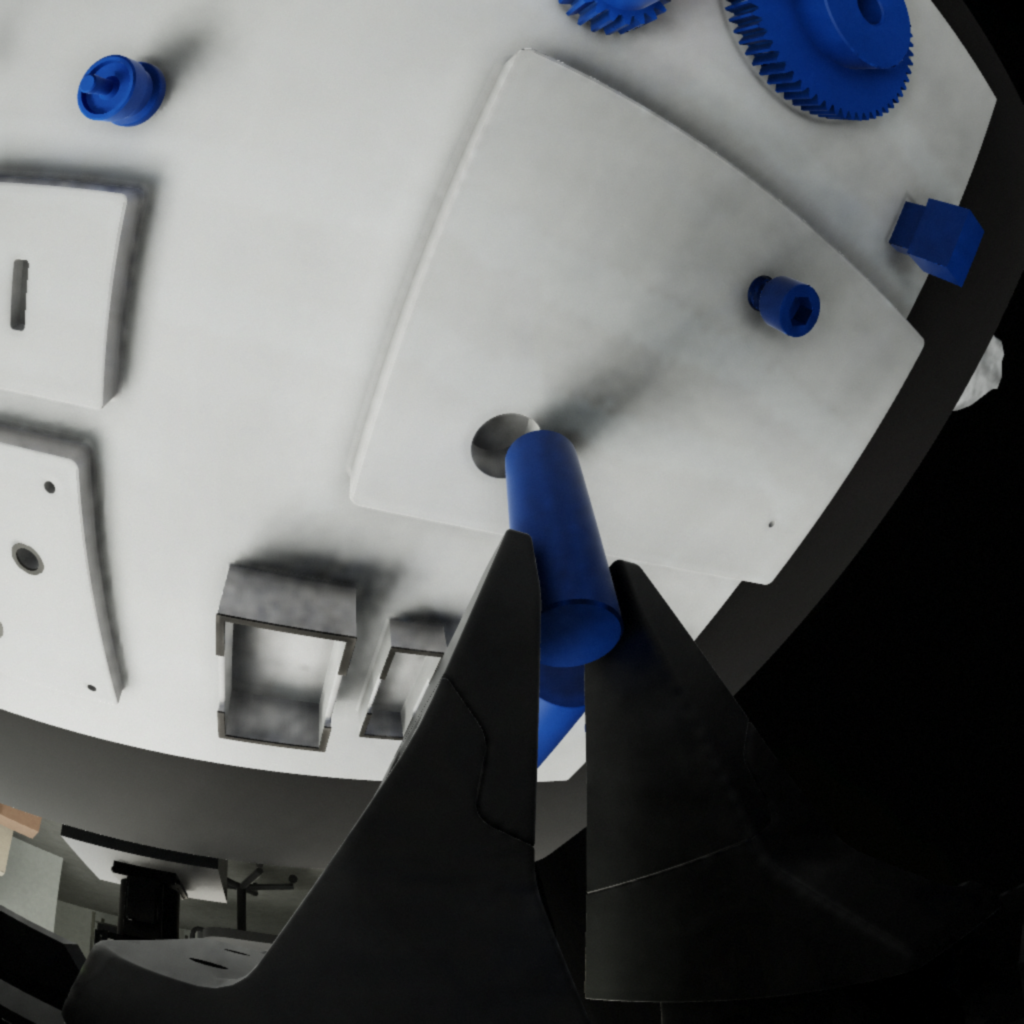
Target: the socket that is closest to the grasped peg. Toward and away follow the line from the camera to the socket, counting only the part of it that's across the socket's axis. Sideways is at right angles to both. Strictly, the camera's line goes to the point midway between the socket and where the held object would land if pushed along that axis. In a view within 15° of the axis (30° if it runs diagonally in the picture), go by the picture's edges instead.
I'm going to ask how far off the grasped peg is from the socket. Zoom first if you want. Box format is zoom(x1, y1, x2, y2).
zoom(390, 330, 720, 660)
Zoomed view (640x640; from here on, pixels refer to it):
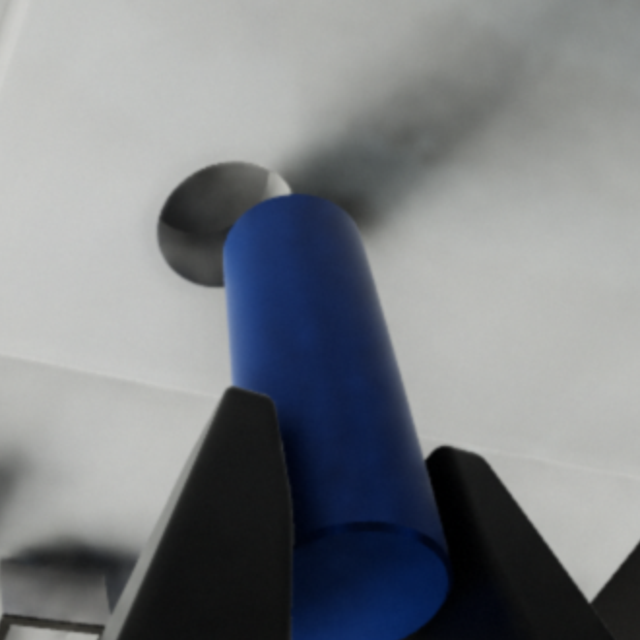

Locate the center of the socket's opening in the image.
[228, 227]

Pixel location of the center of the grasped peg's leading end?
[293, 253]

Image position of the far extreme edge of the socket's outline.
[255, 279]

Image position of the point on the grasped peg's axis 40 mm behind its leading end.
[337, 508]

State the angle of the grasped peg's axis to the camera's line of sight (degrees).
32°

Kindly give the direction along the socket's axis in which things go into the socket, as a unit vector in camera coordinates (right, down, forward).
[-0.22, -0.58, 0.79]

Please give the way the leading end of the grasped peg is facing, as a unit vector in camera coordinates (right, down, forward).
[-0.05, -0.61, 0.79]

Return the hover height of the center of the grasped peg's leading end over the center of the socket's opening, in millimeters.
6.6 mm

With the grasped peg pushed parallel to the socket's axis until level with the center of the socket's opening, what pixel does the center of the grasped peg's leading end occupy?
[278, 226]

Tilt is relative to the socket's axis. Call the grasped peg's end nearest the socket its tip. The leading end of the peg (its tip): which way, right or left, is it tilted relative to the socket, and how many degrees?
Right, 10°

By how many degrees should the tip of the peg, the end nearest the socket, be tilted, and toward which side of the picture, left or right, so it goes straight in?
10° to the left

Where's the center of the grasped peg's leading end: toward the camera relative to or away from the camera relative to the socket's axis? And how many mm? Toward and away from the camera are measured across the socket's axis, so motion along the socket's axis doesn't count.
Away, 3.0 mm
